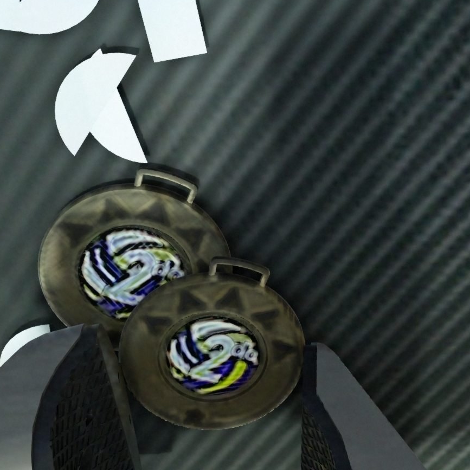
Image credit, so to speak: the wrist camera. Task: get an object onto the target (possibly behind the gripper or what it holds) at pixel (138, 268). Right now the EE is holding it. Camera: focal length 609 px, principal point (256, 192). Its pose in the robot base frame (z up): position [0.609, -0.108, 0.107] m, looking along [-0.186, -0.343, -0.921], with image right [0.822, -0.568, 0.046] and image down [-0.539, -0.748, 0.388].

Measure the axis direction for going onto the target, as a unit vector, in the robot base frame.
[0.00, 0.00, -1.00]

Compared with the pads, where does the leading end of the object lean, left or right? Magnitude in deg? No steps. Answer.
0 deg

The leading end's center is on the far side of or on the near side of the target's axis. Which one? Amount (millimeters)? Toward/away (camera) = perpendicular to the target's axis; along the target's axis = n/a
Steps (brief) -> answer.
Leading end at (215, 344), target at (138, 268)
Gap along the axis ≈ 1.1 mm
Pushed straight on, it lands at (215, 341)
Its miss has a component of 64.2 px to the far side
Scale that way ≈ 4.25 px/mm
Offset = 64.2 / 4.25 = 15.1 mm
Answer: 15.1 mm to the far side

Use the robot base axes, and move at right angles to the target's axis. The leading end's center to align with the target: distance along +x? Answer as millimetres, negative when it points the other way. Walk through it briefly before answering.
Move right ≈ -17.0 mm, along [0.72, -0.69, 0.00]
Move to the far side ≈ -15.1 mm, along [-0.69, -0.72, 0.00]
x: -17.0 × 0.72 + -15.1 × -0.69 = -1.8 mm
Answer: -1.8

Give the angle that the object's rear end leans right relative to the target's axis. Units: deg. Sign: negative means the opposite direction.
1

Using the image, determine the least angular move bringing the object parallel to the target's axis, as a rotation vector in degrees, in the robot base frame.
[0, -1, 0]

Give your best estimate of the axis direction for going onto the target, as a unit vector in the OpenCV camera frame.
[-0.05, -0.39, 0.92]

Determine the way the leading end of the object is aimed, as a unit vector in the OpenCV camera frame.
[-0.06, -0.37, 0.93]

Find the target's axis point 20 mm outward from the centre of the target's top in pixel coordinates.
(122, 330)

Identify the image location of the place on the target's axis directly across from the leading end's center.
(137, 271)
